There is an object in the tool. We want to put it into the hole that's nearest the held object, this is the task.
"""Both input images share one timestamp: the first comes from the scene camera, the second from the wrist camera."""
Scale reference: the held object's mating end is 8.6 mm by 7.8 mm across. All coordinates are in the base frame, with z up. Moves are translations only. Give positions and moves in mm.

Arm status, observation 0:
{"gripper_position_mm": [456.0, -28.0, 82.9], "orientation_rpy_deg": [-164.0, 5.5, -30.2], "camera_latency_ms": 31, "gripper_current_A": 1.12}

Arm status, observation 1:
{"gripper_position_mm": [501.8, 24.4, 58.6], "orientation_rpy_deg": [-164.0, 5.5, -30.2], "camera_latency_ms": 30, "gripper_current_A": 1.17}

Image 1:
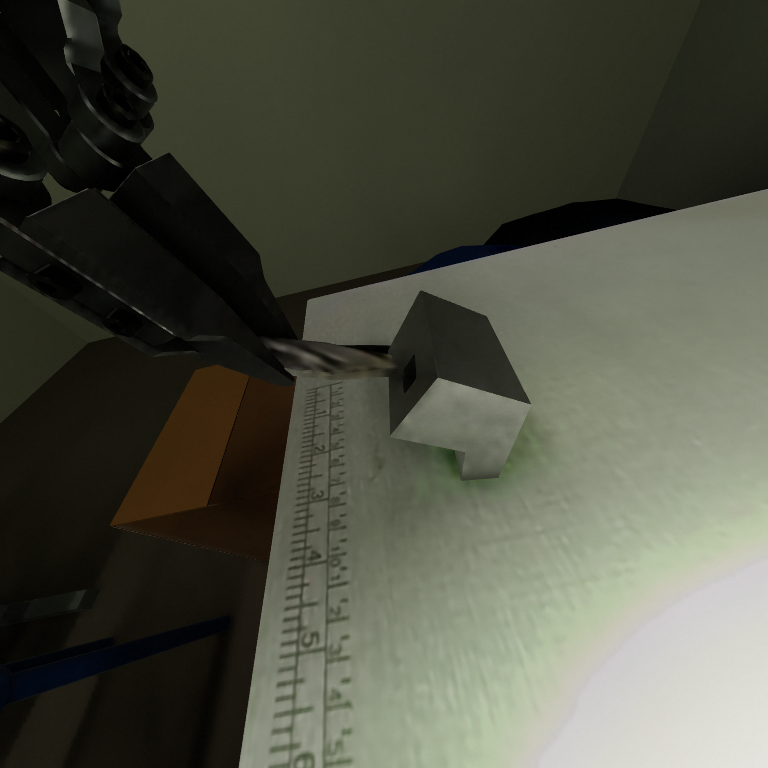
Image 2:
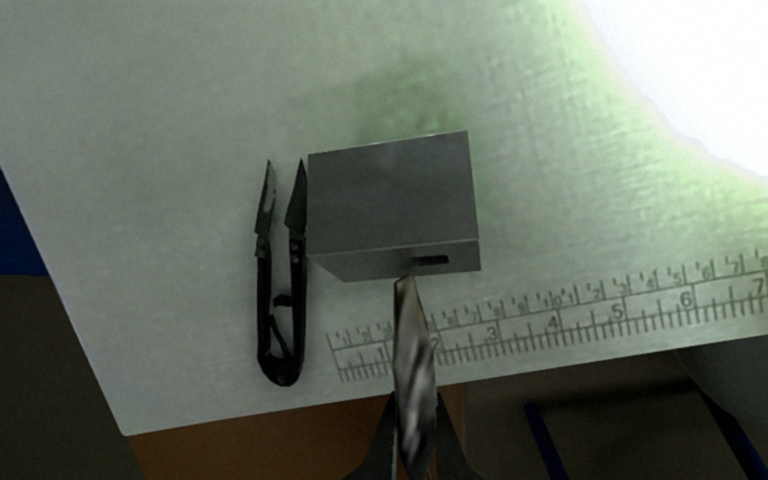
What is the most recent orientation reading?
[-164.0, 5.5, -30.2]

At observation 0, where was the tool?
[456.0, -28.0, 82.9]

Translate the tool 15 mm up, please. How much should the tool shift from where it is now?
[0.0, 0.0, 15.0]
